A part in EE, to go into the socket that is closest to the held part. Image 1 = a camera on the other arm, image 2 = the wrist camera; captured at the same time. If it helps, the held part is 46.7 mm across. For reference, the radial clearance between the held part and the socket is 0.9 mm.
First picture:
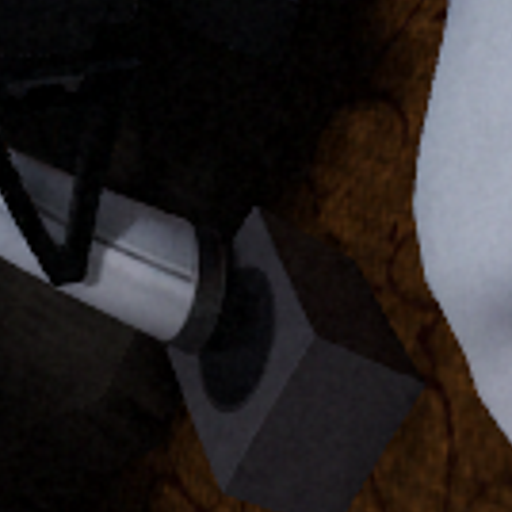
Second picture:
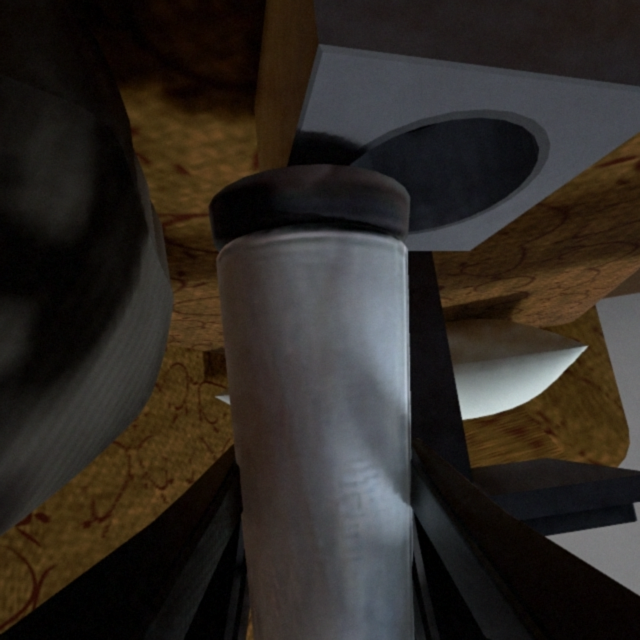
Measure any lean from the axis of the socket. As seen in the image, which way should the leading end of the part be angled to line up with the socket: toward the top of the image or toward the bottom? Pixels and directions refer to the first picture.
bottom
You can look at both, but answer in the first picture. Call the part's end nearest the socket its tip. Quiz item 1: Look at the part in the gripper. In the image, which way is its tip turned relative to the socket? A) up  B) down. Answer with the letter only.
A
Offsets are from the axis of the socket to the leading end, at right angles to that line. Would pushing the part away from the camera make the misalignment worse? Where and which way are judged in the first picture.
Yes
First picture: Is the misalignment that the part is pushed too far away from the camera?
Yes
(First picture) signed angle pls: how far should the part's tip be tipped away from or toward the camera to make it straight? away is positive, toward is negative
+3°
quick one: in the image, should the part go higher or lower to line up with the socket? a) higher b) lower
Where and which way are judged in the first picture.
b
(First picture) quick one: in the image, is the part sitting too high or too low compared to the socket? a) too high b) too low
a
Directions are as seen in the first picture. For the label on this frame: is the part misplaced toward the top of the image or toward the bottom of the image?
Top
